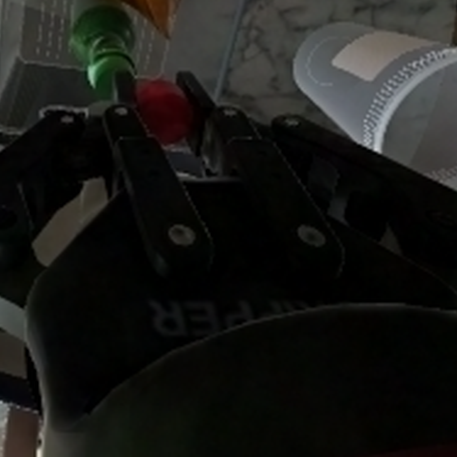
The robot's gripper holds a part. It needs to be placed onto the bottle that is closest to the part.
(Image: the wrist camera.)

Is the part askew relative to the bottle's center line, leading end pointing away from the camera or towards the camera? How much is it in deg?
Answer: 0.2° away
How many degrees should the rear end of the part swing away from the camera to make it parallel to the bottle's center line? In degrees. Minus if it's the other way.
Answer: +0.2
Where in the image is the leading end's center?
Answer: (157, 105)
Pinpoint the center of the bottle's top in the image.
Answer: (116, 87)
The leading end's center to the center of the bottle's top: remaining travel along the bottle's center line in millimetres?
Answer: Unclear at this size: about 10 to 30 mm. A closer look would settle it.
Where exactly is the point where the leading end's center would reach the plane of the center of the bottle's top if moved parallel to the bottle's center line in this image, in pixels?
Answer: (145, 80)
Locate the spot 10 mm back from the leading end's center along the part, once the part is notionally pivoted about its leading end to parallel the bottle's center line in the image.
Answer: (162, 117)
